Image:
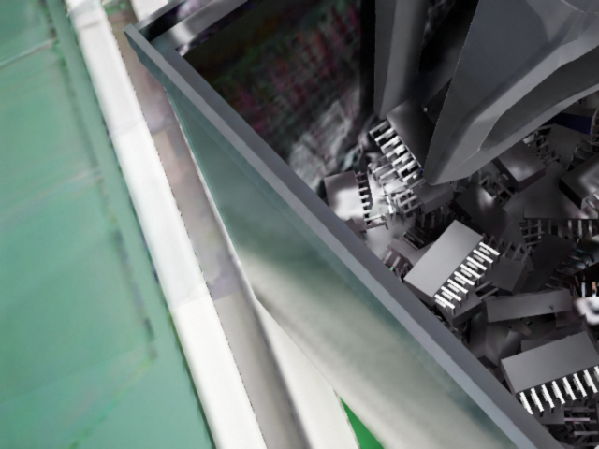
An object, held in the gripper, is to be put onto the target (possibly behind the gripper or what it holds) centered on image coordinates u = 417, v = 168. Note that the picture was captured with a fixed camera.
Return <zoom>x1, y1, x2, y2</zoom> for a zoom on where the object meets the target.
<zoom>320, 80, 490, 250</zoom>
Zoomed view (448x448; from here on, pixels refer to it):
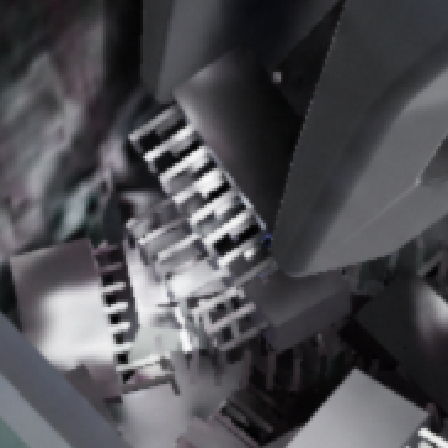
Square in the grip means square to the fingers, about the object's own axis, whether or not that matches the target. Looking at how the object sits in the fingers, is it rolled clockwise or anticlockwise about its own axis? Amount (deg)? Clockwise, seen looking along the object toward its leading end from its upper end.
0.6° clockwise
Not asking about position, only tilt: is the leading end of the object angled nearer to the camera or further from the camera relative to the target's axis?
Further
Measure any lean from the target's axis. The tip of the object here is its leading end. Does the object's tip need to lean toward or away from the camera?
It needs to lean toward the camera.
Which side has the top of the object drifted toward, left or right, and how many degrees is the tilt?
Left, 3.8°
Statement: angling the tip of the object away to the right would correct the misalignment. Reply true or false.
false
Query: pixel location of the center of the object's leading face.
(247, 181)
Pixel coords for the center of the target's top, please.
(255, 233)
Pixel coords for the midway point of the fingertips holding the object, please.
(261, 171)
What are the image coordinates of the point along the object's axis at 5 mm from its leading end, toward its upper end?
(242, 166)
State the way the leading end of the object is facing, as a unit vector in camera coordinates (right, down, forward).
[0.21, 0.22, 0.95]
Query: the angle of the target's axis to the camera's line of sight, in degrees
34.5
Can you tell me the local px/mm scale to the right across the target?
10.2
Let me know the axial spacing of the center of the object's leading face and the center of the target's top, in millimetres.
8.8
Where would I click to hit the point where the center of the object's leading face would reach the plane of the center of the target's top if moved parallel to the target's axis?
(253, 233)
